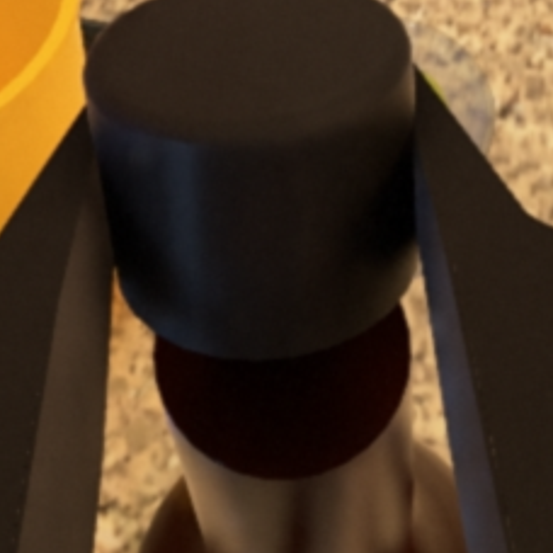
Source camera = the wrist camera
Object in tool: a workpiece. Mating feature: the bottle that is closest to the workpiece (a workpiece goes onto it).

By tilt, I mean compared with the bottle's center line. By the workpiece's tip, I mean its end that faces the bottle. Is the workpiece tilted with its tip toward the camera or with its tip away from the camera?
It's tilted 21° with its tip toward the camera.
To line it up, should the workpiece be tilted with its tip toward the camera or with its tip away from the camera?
Tilt it 21° with its tip away from the camera.
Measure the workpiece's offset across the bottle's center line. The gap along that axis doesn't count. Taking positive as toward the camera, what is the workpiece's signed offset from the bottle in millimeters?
-4.1 mm
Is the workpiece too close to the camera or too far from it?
Too far
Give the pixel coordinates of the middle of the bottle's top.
(280, 339)
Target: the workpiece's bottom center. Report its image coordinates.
(266, 245)
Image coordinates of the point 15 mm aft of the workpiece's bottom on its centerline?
(253, 121)
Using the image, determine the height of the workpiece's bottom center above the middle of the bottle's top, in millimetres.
12.6
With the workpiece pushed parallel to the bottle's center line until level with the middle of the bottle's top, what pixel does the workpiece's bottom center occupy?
(275, 303)
